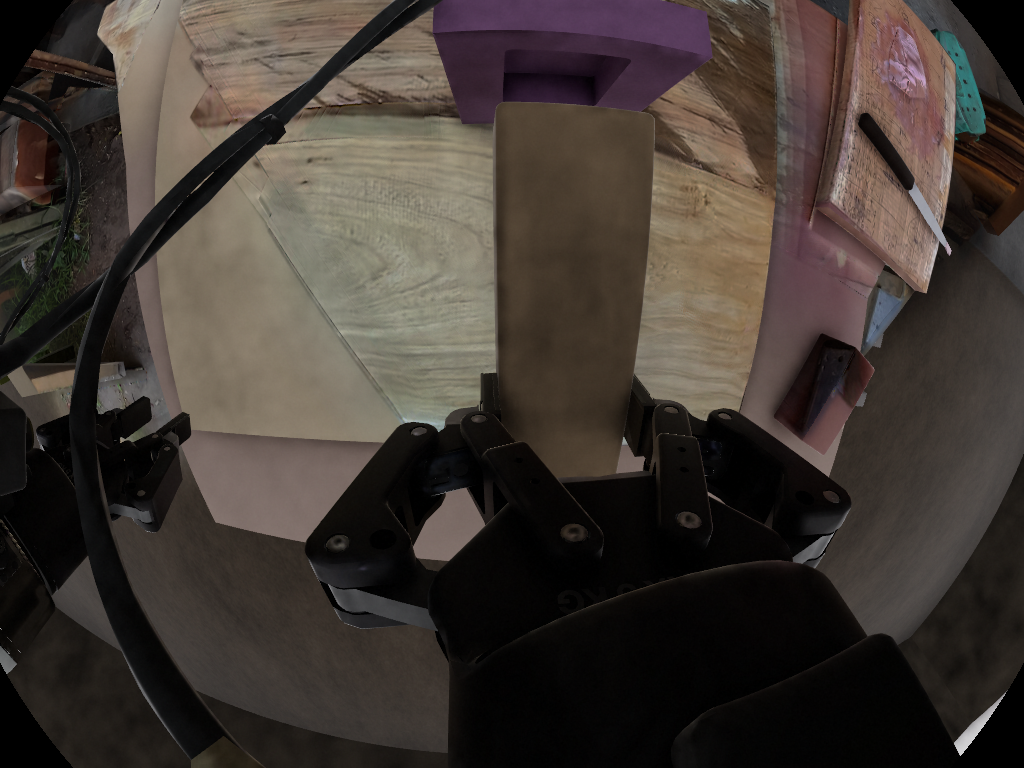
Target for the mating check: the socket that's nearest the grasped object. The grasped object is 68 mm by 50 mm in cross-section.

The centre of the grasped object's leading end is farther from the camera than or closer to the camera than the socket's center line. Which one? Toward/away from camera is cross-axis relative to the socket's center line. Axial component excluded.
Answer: Closer

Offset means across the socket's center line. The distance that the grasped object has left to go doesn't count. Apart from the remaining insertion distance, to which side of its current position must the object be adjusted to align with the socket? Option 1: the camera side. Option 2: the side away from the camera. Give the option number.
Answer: 2

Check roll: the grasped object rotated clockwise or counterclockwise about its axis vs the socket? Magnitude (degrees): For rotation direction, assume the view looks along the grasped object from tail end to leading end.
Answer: 1° clockwise

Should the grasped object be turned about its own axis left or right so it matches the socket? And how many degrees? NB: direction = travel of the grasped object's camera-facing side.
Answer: 1° left

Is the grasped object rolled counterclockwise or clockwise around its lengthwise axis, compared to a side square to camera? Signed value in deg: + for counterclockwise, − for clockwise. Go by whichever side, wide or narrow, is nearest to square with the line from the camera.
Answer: -10

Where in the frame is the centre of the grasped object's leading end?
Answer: (560, 119)

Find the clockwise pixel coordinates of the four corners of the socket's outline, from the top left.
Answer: (504, 49), (633, 59), (594, 106), (502, 102)

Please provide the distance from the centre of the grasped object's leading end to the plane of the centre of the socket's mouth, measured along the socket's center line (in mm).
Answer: 31

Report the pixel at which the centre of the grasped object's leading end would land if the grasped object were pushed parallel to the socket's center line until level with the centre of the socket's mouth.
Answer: (558, 51)

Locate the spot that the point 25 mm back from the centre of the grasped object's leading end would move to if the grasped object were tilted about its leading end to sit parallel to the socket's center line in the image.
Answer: (561, 181)

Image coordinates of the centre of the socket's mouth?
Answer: (558, 81)

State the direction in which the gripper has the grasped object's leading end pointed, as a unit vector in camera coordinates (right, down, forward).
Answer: [0.00, -0.88, -0.47]

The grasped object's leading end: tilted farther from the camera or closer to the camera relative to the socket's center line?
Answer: Closer

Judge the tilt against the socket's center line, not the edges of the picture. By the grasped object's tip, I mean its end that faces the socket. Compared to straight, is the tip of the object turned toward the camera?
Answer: Yes
